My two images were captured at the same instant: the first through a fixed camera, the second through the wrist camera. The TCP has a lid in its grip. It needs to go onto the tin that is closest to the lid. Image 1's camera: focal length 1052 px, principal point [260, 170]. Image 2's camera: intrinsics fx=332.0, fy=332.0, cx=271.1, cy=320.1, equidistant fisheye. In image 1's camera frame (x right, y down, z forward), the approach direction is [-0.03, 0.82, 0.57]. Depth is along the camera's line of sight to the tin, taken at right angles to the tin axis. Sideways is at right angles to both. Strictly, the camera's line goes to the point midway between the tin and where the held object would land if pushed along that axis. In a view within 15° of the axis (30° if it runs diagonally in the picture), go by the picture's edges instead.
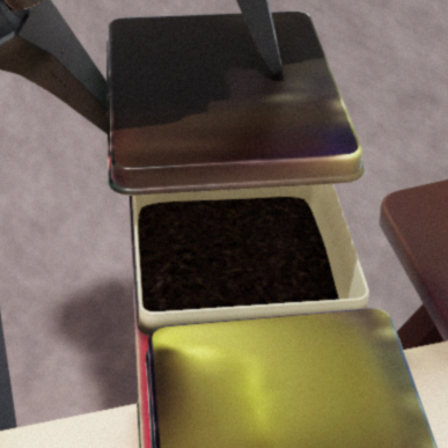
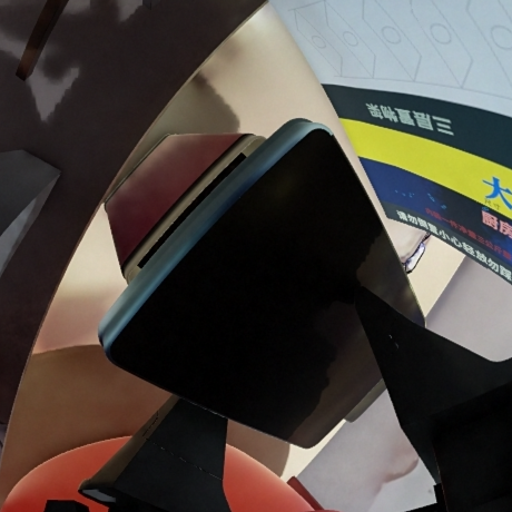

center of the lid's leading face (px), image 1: [223, 102]
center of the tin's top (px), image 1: [238, 211]
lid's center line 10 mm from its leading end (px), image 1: [223, 81]
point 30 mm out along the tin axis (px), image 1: [240, 153]
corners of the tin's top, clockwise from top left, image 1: [127, 139], [316, 130], [373, 299], [138, 315]
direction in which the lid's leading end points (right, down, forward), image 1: [-0.02, 0.83, 0.56]
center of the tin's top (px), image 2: [269, 279]
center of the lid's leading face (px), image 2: [302, 323]
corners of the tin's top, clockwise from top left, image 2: [260, 128], [367, 281], [275, 382], [119, 281]
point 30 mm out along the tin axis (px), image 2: [301, 305]
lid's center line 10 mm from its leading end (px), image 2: [316, 336]
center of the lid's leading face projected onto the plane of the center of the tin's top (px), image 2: [249, 276]
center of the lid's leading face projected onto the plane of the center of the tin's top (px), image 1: [221, 197]
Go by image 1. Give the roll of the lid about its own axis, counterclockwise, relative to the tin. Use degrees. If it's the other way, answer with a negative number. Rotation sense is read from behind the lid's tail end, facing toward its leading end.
0
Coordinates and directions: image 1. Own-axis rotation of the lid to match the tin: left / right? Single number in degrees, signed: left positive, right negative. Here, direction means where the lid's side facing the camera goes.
0
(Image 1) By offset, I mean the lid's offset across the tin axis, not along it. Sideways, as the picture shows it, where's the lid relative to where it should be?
Too far left
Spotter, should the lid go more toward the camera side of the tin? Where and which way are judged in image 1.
Yes
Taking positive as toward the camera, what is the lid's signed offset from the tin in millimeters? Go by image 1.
-10.2 mm
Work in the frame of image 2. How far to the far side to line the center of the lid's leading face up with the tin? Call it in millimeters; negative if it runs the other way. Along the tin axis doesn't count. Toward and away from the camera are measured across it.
11.3
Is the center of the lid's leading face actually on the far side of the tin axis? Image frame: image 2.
no
